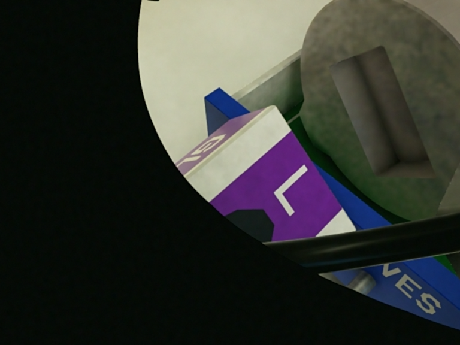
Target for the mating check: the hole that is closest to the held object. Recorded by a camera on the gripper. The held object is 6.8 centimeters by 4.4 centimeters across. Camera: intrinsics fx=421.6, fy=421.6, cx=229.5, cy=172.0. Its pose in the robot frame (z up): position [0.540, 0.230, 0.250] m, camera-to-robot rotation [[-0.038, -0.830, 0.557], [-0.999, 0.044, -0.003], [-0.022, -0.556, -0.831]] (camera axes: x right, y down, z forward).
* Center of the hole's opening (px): [378, 118]
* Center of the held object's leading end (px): [290, 170]
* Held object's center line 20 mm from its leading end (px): [261, 197]
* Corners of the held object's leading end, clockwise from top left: [230, 118], [275, 103], [358, 230], [302, 221]
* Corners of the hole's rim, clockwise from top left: [327, 66], [383, 44], [437, 178], [375, 176]
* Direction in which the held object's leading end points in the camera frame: [0.71, -0.61, 0.34]
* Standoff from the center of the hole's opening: 57.5 mm
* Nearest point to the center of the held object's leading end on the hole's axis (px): [290, 171]
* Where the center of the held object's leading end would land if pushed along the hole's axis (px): [379, 118]
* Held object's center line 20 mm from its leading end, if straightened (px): [256, 191]
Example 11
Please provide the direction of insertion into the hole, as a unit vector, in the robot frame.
[0.52, -0.85, 0.00]
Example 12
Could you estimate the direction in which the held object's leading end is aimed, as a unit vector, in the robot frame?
[0.67, -0.74, 0.04]
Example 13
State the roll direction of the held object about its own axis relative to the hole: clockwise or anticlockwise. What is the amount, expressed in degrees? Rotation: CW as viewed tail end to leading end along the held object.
1 degree clockwise
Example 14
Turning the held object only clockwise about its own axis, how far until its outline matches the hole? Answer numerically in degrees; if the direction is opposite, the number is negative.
-1
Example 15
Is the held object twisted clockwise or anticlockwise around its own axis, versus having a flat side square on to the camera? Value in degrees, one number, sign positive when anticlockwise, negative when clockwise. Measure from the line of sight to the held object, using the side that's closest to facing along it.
-20
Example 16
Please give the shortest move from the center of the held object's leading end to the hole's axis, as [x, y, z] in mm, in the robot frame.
[0.2, 0.1, -0.7]
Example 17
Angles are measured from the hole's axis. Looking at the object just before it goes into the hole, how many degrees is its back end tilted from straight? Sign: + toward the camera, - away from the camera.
+2°
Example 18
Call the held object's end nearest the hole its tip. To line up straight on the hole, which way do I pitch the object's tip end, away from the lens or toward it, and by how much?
Toward the lens, 2°
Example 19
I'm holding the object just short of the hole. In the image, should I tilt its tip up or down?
Down
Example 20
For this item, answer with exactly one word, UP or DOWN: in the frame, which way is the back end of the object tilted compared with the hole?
DOWN
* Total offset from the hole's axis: 0.8 mm
